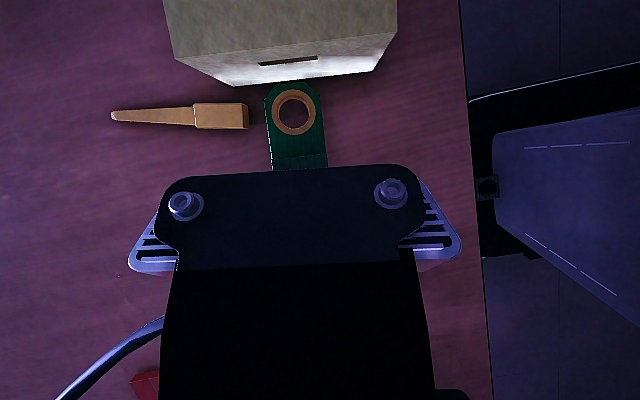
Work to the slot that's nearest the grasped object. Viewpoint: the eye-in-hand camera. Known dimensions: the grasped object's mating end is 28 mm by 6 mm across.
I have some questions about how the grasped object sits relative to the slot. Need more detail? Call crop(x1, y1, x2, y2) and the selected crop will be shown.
crop(200, 0, 390, 190)
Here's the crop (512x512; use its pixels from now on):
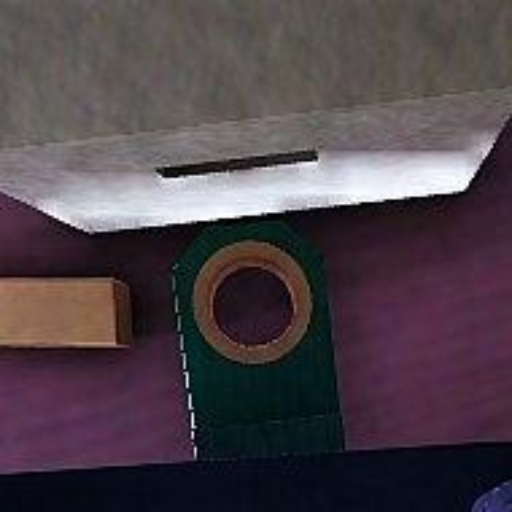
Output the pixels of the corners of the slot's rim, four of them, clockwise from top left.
[153, 168], [317, 149], [319, 160], [164, 178]
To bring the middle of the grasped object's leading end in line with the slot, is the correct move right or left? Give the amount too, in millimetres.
Right, 0.4 mm
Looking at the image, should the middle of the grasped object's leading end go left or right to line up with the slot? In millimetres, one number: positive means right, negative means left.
0.4
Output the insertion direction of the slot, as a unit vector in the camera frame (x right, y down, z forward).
[-0.09, -0.96, -0.25]
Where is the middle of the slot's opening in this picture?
[238, 164]
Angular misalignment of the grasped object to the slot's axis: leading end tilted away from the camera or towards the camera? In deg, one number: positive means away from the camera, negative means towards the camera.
7
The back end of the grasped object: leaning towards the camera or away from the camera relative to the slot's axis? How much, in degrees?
Towards, 7 degrees
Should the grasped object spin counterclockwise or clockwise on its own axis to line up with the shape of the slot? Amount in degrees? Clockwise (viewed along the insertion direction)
Counterclockwise, 8 degrees
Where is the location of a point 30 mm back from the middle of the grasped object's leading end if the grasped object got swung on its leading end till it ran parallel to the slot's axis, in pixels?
[261, 392]
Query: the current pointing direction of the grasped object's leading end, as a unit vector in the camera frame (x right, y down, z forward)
[-0.11, -0.98, -0.13]
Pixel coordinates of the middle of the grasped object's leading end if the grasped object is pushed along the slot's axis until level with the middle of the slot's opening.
[236, 169]
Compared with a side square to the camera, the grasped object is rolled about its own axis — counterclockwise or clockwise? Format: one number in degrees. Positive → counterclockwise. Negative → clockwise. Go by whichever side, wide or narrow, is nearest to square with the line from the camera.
0
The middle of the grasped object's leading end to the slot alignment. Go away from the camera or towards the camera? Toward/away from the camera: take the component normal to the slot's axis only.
Towards
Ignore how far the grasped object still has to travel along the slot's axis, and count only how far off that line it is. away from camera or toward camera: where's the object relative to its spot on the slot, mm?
away from camera, 2.9 mm
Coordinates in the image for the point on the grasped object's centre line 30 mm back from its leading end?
[263, 391]
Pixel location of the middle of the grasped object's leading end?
[243, 229]
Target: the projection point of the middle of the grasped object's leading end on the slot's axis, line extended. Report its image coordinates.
[245, 225]
